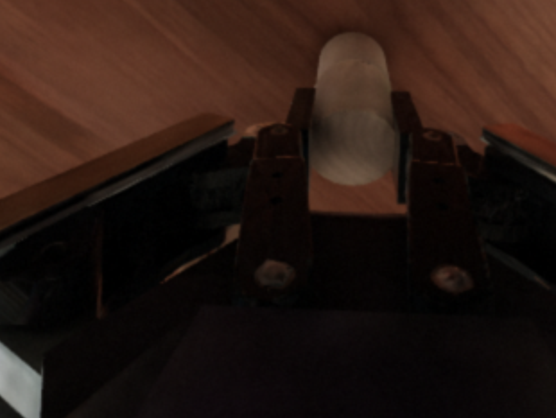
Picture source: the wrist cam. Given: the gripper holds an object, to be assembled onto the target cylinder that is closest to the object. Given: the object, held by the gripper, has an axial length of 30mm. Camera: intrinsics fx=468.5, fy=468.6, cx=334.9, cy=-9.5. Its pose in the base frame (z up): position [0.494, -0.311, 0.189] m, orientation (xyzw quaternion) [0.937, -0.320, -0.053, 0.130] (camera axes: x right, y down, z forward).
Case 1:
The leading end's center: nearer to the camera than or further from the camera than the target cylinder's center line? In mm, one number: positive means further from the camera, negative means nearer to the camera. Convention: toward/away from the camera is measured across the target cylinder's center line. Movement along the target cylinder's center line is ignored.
-3
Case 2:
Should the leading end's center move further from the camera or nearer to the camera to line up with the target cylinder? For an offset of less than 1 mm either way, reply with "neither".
Further
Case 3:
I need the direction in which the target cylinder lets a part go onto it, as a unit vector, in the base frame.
[0.00, 0.00, -1.00]
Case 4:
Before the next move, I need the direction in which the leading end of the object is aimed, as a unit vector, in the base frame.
[0.05, 0.04, -1.00]
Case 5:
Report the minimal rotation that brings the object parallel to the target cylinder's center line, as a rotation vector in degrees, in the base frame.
[-2, 3, 0]
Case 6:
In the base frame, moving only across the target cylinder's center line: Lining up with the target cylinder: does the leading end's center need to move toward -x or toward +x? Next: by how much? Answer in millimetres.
-x, 1 mm
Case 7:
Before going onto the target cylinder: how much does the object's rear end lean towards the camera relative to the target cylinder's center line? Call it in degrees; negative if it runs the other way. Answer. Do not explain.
-3
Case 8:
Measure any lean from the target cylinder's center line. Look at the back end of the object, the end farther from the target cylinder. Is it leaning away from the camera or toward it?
Away
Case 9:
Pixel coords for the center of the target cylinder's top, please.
x=353, y=95
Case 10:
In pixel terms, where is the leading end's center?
x=352, y=94
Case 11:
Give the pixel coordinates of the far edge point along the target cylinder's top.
x=354, y=129
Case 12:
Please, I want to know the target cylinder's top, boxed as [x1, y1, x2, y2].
[315, 60, 391, 129]
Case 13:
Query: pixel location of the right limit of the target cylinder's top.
x=392, y=94
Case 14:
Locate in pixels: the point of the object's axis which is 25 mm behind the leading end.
x=353, y=138
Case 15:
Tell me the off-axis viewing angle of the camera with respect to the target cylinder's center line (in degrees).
29 degrees
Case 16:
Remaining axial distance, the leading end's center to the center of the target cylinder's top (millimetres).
4 mm
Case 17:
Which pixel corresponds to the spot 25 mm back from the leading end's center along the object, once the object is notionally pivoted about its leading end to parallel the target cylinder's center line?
x=354, y=133
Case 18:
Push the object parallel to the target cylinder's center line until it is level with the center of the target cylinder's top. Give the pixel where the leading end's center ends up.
x=352, y=89
